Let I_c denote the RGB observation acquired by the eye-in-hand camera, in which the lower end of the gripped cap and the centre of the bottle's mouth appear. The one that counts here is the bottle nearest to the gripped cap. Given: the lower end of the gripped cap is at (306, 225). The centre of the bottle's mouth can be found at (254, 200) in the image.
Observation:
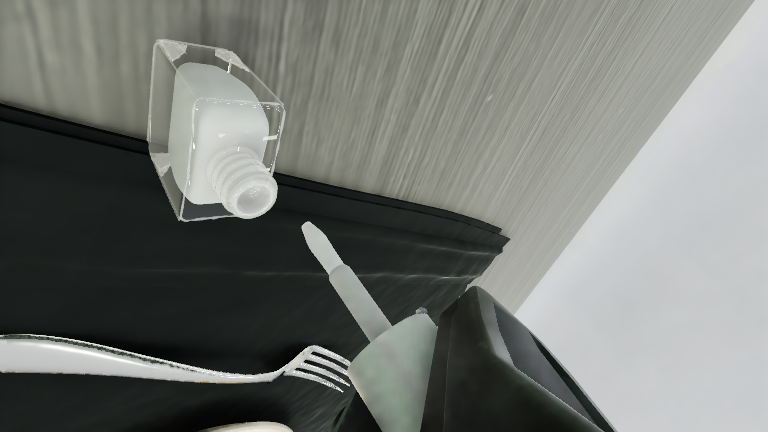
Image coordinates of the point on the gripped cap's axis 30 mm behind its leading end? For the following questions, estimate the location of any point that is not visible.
(398, 359)
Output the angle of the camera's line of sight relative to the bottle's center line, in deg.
45 degrees
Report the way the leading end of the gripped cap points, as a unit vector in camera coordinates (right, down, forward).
[-0.57, -0.69, 0.44]
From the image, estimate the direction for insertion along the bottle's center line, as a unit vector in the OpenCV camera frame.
[-0.57, -0.62, 0.54]
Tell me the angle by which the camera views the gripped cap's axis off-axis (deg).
58 degrees
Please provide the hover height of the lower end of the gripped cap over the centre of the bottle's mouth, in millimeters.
14.5 mm
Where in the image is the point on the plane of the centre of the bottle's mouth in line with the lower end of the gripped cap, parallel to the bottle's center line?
(273, 181)
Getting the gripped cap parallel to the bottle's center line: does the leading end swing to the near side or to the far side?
Far side
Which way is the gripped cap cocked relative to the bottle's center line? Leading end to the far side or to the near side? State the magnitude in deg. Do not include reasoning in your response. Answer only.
Near side, 6 degrees
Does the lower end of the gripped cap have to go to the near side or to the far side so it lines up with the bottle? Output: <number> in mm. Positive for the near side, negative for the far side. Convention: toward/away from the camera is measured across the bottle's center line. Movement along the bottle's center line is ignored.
-1.7
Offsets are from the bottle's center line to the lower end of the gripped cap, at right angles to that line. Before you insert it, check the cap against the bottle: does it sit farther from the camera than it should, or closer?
Closer
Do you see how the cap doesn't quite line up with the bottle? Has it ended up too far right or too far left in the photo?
It's ended up too far right.
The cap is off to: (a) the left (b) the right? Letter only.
b
